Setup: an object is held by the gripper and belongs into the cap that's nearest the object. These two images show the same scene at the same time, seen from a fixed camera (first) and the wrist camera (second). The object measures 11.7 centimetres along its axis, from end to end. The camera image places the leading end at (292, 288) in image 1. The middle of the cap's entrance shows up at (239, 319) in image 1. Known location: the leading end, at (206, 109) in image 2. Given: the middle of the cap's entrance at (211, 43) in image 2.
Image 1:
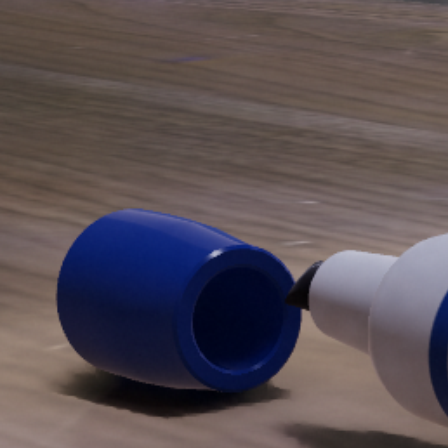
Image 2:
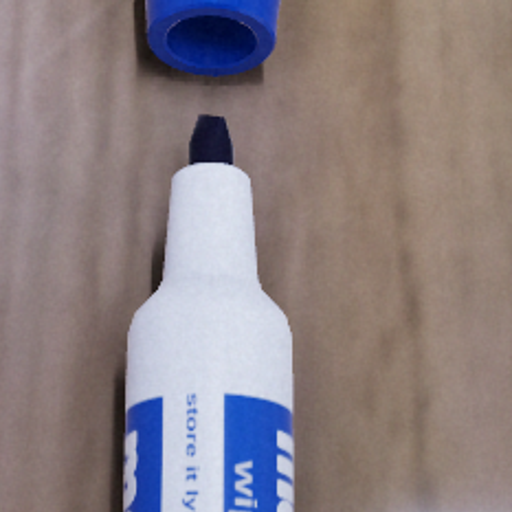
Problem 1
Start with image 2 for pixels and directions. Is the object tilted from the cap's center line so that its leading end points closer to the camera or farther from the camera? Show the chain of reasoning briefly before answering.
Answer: Leading end at (206, 109)
30 mm back along its center line: (204, 362)
If it were straight, that would be at (198, 358)
The difference has a component of 4.6 px farther from the camera
At about 3.23 px/mm, that's 4.6 / 3.23 = 1.4 mm
Its tail end leans asin(1.4 / 30) = 3° that way, so its leading end points closer to the camera
Answer: closer

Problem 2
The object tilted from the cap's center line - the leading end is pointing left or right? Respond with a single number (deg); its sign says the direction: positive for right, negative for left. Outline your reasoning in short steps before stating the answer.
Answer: Leading end at (206, 109)
30 mm back along its center line: (204, 362)
If it were straight, that would be at (198, 358)
The difference has a component of 5.9 px right
At about 9.16 px/mm, that's 5.9 / 9.16 = 0.6 mm
Its tail end leans asin(0.6 / 30) = 1° that way, so its leading end points left
Answer: -1

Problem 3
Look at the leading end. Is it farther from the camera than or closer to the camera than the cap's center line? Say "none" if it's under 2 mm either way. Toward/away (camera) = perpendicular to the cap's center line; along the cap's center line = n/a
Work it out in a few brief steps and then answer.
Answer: Image 2: leading end at (206, 109), cap at (211, 43)
Image 1: leading end at (292, 288), cap at (239, 319)
Let g be the gap along the axis, d the offset away from image 2's camera, and s the offset to the right in image 2
s ≈ -0.3 mm
In image 2 it looks 7.2 mm out along the axis: 0.85 g + 0.53 d = 7.2
In image 1 it looks -4.2 mm across the axis (down is positive): 0.94 d - 0.35 s = -4.2
Solving: g = 11.3 mm, d = -4.6 mm
Answer: closer
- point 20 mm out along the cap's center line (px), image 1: (342, 345)
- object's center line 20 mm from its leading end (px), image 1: (405, 322)
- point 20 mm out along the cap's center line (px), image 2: (206, 197)
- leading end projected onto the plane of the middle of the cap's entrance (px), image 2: (209, 20)
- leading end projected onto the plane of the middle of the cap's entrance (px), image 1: (234, 275)

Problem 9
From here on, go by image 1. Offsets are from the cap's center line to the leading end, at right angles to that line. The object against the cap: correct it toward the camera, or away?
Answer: away

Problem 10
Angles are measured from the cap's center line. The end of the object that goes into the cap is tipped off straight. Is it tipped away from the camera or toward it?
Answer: toward

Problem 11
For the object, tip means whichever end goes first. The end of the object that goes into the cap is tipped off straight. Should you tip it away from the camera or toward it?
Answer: away

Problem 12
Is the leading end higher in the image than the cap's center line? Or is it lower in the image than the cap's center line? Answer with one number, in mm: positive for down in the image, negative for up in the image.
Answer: -4.3

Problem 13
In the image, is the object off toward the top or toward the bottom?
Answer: Top
